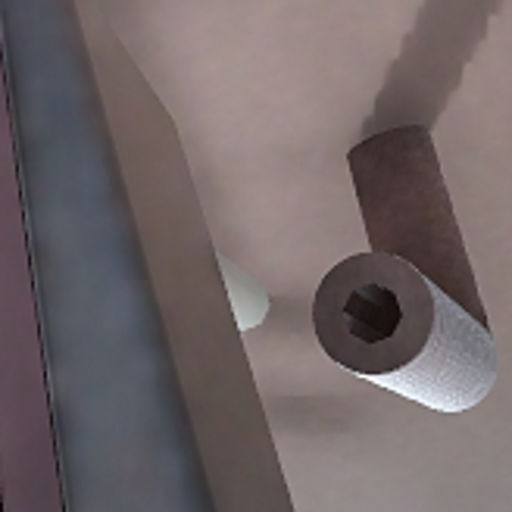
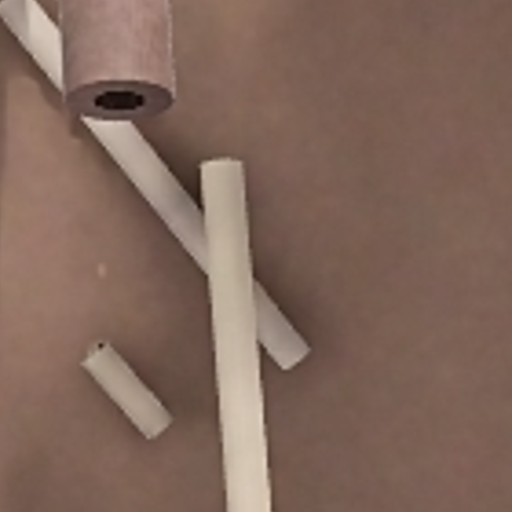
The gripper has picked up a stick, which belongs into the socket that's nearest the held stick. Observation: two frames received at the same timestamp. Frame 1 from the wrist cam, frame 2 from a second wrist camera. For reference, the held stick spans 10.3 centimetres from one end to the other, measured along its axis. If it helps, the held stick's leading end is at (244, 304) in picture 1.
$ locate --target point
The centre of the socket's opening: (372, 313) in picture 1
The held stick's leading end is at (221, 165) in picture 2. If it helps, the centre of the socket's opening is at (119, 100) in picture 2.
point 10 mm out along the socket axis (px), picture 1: (352, 300)
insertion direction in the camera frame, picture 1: [0.26, 0.27, 0.93]
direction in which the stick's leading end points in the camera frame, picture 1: [0.28, 0.33, 0.90]
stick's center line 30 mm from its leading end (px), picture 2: (244, 453)
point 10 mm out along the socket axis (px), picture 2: (125, 195)
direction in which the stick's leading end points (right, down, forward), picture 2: [-0.09, -0.99, 0.11]
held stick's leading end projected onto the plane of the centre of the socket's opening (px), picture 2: (217, 108)
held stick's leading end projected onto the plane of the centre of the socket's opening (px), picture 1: (260, 311)
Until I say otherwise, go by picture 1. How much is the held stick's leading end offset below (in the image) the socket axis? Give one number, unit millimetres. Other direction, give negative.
-0.4
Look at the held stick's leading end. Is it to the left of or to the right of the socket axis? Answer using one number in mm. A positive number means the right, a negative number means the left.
-10.2
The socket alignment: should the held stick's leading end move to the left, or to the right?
right
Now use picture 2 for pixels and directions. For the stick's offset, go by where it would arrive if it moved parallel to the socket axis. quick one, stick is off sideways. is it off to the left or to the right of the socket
to the right
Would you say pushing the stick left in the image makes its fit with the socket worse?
No
